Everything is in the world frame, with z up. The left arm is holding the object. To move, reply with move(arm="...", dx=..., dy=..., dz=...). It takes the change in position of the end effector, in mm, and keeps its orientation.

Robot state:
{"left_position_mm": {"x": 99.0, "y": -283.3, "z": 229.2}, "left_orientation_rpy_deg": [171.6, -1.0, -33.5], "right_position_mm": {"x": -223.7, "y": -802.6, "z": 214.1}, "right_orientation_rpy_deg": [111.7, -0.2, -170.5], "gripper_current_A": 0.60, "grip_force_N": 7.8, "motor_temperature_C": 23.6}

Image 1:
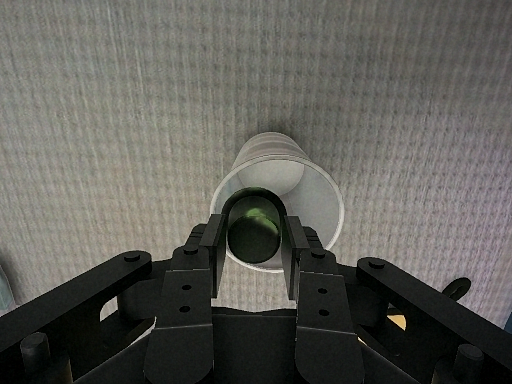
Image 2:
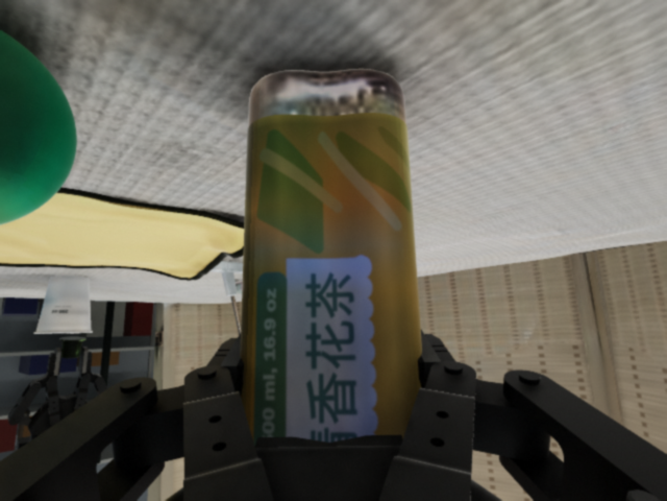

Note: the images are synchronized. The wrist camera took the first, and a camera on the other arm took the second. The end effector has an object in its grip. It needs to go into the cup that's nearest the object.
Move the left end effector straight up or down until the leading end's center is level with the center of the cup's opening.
move(arm="left", dx=0.0, dy=0.0, dz=-8.4)
